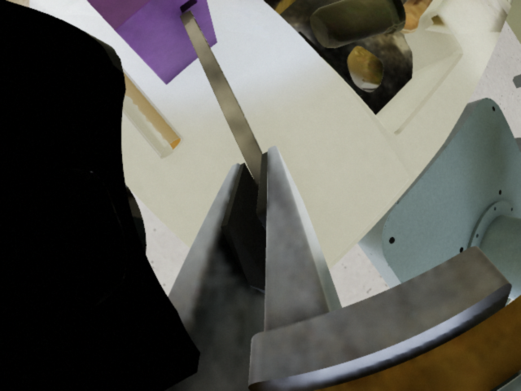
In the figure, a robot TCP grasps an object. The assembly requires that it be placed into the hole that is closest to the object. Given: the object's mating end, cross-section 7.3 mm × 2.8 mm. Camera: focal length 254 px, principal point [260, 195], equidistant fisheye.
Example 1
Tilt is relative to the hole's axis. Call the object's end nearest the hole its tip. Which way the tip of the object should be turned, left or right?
It should be turned to the left.

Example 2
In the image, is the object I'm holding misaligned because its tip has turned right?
Yes

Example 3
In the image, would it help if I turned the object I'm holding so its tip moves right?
No

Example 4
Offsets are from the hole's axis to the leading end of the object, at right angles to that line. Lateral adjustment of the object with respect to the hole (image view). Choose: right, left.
Right

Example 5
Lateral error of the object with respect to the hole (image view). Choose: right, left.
Left

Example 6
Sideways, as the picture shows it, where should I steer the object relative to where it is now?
Further right
